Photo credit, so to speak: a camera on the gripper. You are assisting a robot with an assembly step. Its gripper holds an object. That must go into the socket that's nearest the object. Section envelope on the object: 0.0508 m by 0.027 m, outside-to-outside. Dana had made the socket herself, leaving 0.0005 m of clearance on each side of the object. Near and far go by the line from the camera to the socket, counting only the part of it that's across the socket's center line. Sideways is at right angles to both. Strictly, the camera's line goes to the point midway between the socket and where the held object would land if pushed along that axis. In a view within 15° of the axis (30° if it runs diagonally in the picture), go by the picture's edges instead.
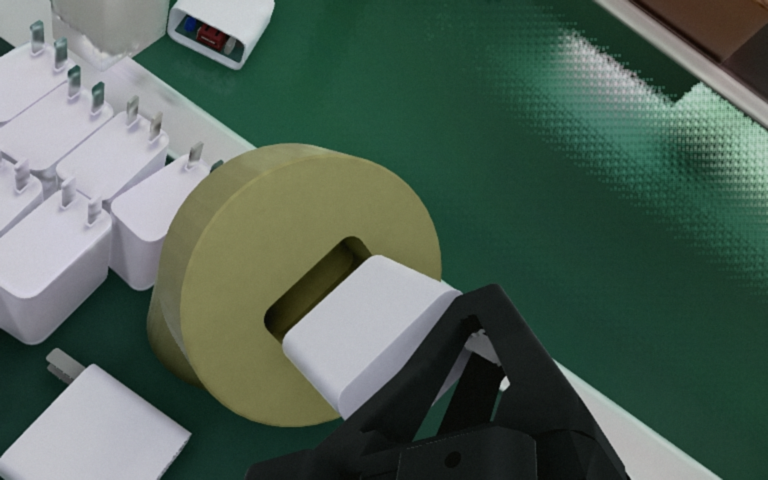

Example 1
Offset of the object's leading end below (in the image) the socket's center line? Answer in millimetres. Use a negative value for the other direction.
+2
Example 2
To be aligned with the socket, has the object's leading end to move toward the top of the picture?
Yes
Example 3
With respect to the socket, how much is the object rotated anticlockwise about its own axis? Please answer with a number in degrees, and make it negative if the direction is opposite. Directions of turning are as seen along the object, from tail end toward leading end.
-1
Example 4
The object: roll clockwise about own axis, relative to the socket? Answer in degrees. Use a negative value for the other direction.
+1
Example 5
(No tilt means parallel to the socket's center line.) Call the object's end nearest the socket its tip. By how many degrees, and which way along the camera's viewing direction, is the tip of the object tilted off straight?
5° away from the camera
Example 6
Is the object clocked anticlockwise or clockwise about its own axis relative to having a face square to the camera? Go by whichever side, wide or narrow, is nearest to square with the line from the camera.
Clockwise
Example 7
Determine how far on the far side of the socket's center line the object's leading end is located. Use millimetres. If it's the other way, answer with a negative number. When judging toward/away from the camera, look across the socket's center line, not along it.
-3
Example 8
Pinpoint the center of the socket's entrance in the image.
(325, 296)
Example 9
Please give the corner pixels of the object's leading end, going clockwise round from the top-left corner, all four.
(274, 343), (379, 247), (417, 298), (319, 392)
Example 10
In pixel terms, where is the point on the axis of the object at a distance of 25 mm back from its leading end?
(379, 341)
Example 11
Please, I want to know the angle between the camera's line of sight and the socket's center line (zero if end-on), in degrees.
32
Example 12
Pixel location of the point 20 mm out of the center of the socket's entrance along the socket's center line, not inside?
(348, 312)
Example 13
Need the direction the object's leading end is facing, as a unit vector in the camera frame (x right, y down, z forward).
[-0.45, -0.18, 0.88]
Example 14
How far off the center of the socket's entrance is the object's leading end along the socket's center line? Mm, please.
28 mm
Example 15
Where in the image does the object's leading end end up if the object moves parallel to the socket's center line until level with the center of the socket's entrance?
(317, 296)
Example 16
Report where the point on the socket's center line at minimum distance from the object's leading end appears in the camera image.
(357, 319)
